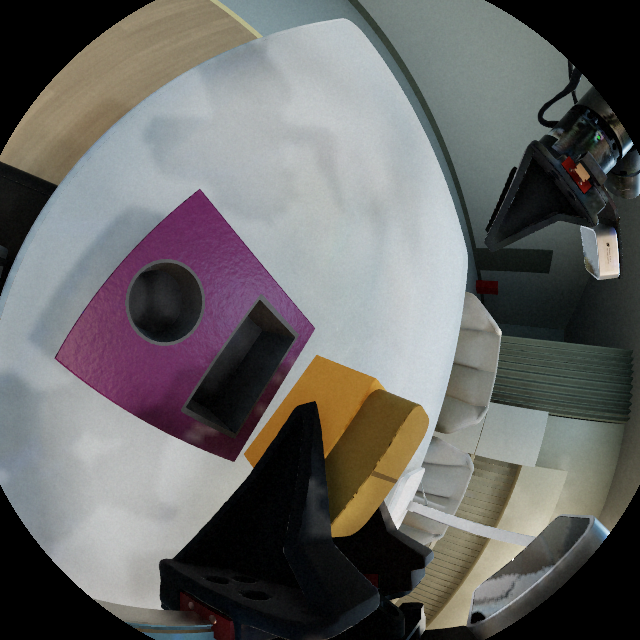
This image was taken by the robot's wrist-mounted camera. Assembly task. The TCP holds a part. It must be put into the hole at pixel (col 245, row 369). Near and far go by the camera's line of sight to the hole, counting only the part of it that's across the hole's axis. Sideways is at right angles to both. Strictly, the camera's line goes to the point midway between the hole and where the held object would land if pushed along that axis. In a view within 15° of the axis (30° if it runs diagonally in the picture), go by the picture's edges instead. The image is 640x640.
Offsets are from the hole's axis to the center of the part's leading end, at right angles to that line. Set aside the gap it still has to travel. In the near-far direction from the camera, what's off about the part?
It's too far from the camera.

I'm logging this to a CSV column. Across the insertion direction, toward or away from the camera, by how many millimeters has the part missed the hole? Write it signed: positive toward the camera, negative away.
-29

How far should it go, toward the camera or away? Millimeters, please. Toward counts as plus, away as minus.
+29 mm

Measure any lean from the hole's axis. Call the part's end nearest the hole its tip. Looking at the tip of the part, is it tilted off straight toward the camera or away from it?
Away

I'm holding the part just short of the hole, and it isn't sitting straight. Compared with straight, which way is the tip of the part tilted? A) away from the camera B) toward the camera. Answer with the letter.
A

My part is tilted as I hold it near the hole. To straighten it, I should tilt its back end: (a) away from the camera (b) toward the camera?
a

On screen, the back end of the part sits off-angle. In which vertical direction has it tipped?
Down

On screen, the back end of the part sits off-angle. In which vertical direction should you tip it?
Up

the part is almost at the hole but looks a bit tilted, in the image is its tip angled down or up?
its tip is angled up.

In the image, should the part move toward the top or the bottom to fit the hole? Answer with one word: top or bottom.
top

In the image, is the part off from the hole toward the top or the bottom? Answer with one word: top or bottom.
bottom
